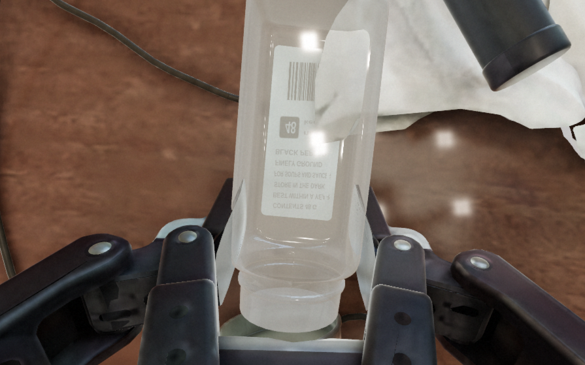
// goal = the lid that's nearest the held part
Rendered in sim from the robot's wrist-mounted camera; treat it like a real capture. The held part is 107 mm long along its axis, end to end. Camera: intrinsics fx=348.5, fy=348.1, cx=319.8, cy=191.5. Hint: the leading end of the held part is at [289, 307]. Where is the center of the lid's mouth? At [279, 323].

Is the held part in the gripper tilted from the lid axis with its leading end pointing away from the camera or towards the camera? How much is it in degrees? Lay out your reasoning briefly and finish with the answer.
If it were straight, the held part would be seen about 72° from end-on
It's seen about 65° from end-on
Its rear end leans 72 - 65 = 7° towards the camera, so its leading end points away from the camera
Final answer: 7° away
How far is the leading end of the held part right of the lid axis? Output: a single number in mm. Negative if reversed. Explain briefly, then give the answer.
Leading end at [289, 307], lid at [279, 323]
Gap along the axis ≈ 4.8 mm
Pushed straight in, it lands at [290, 320]
Its miss has a component of 11.1 px right
Scale that way ≈ 2.73 px/mm
Offset = 11.1 / 2.73 = 4.1 mm
Final answer: 4.1
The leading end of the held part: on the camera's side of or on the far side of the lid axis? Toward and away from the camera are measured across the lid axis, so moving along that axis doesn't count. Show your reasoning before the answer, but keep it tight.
Leading end at [289, 307], lid at [279, 323]
Gap along the axis ≈ 4.8 mm
Pushed straight in, it lands at [290, 320]
Its miss has a component of 1.9 px away from the camera
Scale that way ≈ 0.98 px/mm
Offset = 1.9 / 0.98 = 1.9 mm
Final answer: far side
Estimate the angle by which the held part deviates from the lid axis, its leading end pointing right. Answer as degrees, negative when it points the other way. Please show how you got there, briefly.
Leading end at [289, 307]
50 mm back along its center line: [302, 174]
If it were straight, that would be at [277, 174]
The difference has a component of 23.3 px right
At about 2.75 px/mm, that's 23.3 / 2.75 = 8.5 mm
Its rear end leans asin(8.5 / 50) = 10° that way, so its leading end points left
Final answer: -10
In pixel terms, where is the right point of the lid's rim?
[336, 316]
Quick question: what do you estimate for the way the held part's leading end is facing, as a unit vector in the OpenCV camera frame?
[-0.10, 0.99, 0.11]
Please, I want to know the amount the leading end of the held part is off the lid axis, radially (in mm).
4.5
